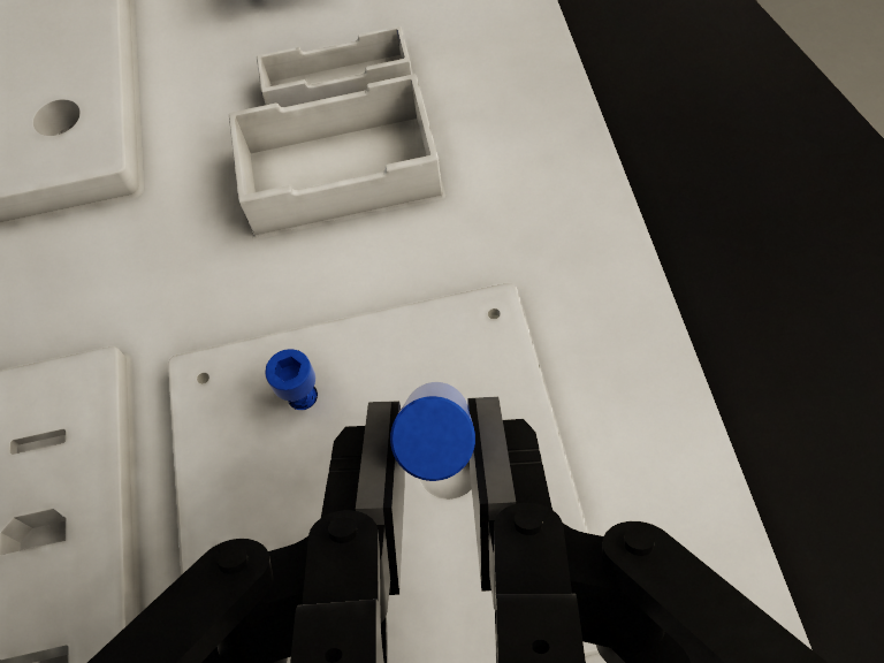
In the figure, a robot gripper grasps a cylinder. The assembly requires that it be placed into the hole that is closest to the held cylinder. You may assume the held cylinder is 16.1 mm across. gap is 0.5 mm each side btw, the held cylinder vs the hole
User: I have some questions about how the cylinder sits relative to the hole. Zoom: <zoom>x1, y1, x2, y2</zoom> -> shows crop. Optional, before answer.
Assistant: <zoom>240, 250, 630, 640</zoom>
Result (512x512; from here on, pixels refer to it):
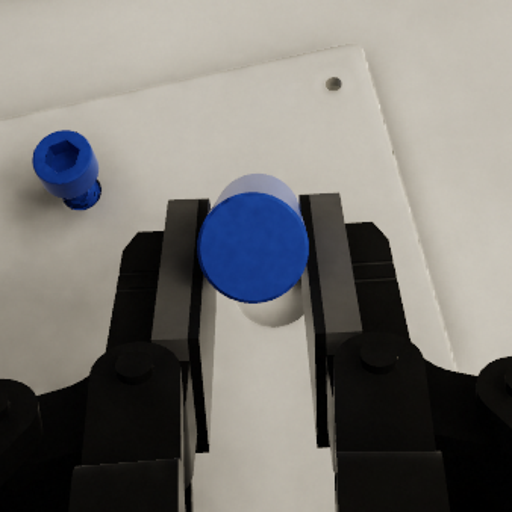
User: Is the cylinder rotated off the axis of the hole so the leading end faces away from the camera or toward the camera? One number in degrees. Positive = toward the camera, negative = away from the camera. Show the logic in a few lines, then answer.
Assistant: Leading end at (257, 216)
30 mm back along its center line: (254, 233)
If it were straight, that would be at (242, 145)
The difference has a component of 79.6 px toward the camera
At about 5.62 px/mm, that's 79.6 / 5.62 = 14.2 mm
Its rear end leans asin(14.2 / 30) = 28° that way, so its leading end points away from the camera
So: -28
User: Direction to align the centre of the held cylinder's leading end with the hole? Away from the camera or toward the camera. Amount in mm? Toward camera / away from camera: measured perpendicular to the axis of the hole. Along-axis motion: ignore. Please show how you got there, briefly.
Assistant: Leading end at (257, 216), hole at (274, 287)
Gap along the axis ≈ 35.9 mm
Pushed straight in, it lands at (271, 281)
Its miss has a component of 6.9 px away from the camera
Scale that way ≈ 4.45 px/mm
Offset = 6.9 / 4.45 = 1.6 mm
So: Toward, 1.6 mm
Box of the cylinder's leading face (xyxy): [214, 173, 300, 259]
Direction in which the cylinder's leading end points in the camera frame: [0.01, 0.00, 1.00]
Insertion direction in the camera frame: [0.08, 0.47, 0.88]
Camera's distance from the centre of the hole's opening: 24.8 cm
